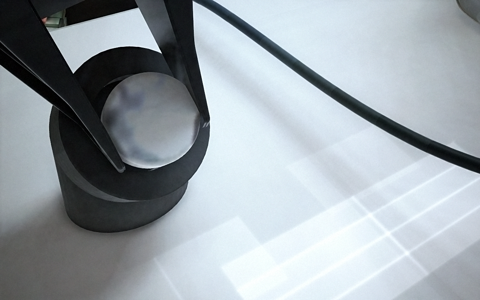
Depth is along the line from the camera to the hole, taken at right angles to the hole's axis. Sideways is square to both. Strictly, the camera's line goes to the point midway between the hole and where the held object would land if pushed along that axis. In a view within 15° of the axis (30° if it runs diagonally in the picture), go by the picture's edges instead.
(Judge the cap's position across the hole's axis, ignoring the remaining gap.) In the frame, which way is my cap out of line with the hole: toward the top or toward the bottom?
bottom

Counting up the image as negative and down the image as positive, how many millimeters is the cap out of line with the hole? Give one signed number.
+2 mm

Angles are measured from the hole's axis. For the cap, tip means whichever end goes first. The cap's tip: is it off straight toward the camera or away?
Away, by 11°.
